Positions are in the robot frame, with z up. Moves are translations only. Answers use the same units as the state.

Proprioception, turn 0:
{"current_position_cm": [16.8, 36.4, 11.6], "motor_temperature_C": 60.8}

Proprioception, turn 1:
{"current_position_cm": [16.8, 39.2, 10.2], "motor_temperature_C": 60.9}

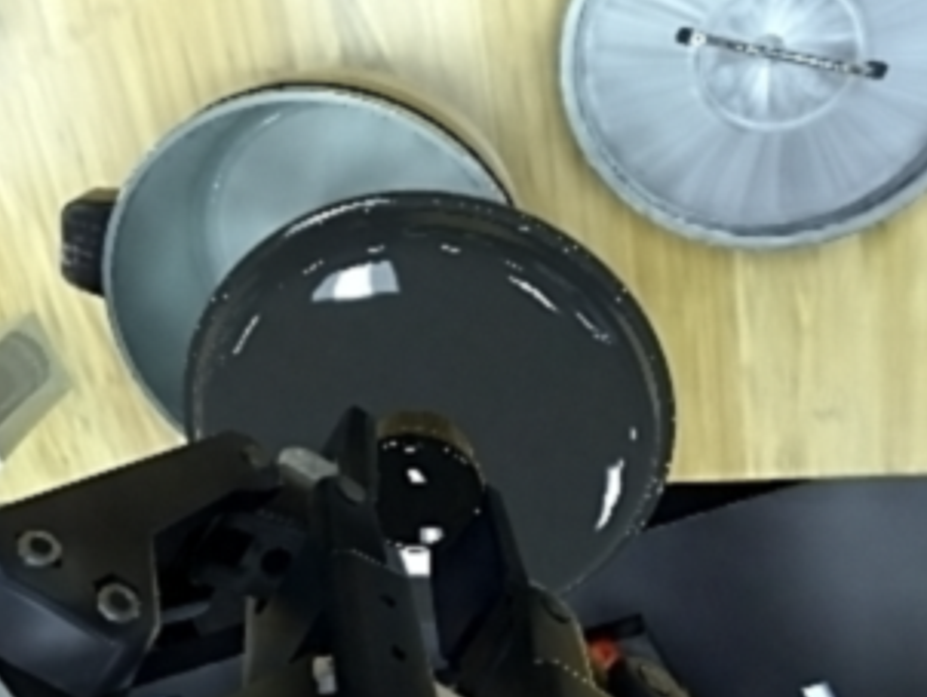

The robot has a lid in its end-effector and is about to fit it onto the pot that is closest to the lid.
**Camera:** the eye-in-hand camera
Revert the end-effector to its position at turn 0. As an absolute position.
[16.8, 36.4, 11.6]
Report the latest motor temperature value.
60.9 C
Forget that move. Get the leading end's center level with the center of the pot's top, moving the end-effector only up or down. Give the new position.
[16.8, 39.2, 8.0]
